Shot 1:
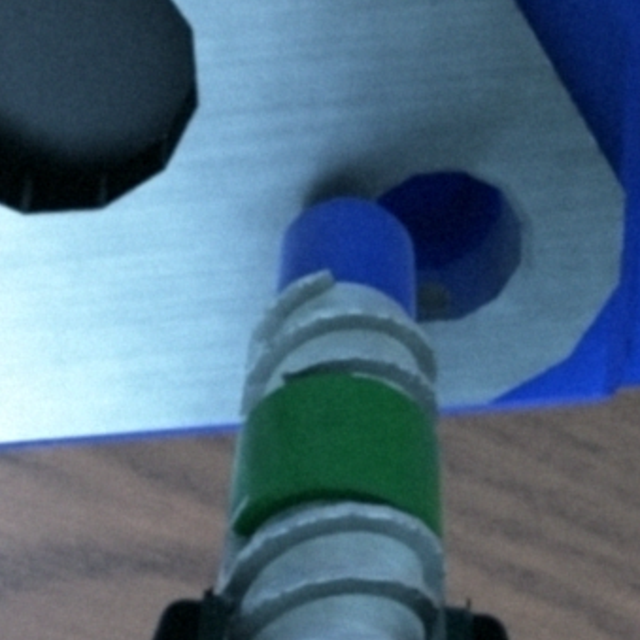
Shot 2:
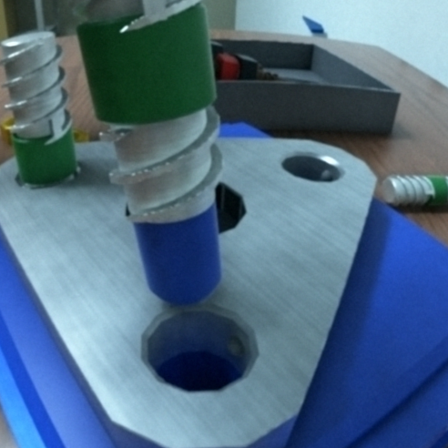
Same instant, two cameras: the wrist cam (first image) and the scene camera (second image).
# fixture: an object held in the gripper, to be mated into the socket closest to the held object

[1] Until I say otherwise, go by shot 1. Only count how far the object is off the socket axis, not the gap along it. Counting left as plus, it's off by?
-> 10.5 mm

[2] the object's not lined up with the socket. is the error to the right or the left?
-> to the left

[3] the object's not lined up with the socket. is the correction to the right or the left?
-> to the right

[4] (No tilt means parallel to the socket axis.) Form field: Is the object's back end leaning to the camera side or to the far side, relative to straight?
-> The back end leans 3° to the far side.

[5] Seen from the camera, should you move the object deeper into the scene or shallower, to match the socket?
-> Deeper

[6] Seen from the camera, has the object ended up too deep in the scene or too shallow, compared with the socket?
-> Too shallow

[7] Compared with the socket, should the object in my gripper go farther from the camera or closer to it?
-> It should go farther from the camera.

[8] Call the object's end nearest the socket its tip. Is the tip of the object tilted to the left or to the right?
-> The tip is tilted to the right.

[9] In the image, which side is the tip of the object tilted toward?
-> Right
